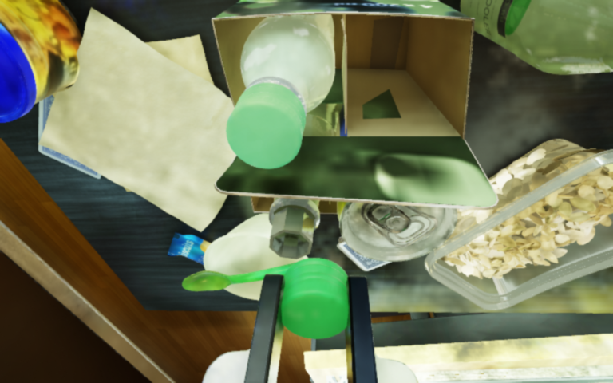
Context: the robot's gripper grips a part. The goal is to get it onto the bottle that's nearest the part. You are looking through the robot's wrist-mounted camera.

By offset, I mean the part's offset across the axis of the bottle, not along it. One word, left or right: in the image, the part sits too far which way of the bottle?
right
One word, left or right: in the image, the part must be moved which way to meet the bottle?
left
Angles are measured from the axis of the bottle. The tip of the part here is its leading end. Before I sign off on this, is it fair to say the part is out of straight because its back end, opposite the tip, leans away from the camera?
No
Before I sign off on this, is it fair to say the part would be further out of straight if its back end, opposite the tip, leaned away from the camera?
No
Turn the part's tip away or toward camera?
toward
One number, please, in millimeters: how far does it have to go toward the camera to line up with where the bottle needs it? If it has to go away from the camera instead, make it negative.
-2.8 mm
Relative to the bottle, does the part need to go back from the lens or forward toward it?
Back from the lens, 2.8 mm.
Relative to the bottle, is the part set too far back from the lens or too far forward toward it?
Too far forward toward the lens, 2.8 mm.
